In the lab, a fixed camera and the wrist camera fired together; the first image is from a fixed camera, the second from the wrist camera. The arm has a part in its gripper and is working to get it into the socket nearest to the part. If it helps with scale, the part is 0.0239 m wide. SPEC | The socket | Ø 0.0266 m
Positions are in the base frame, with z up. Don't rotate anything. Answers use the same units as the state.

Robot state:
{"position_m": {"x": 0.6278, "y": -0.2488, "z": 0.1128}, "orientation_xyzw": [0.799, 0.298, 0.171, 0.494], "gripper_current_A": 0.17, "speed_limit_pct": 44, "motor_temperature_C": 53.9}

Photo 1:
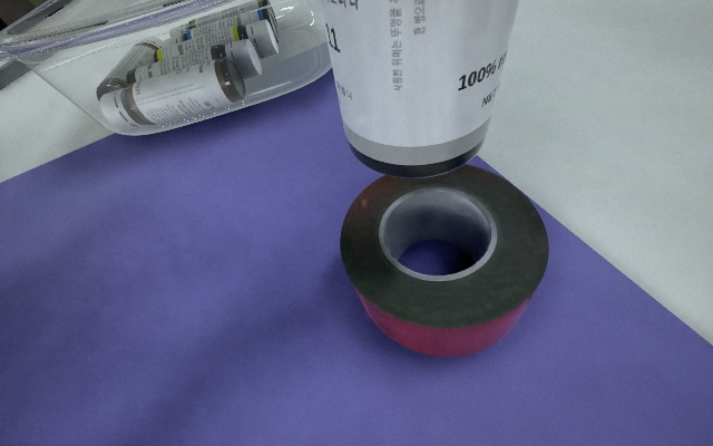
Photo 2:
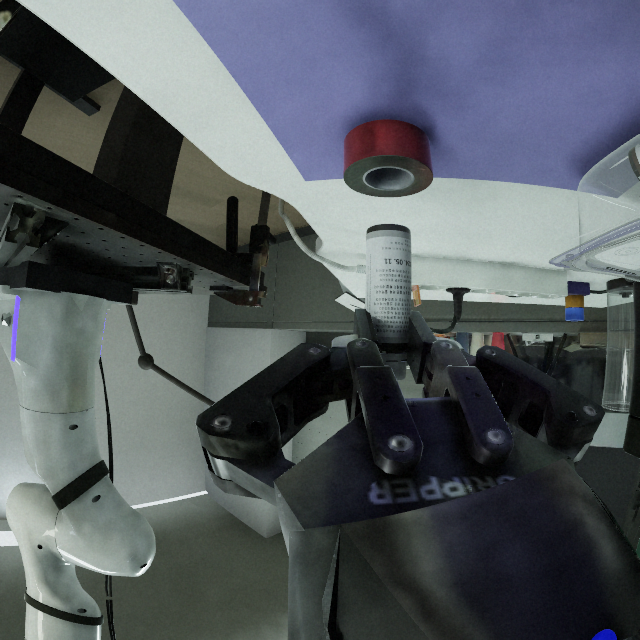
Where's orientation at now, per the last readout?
[0.799, 0.298, 0.171, 0.494]
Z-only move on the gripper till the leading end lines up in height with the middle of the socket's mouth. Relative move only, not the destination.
{"x": 0.0000, "y": 0.0000, "z": -0.0327}
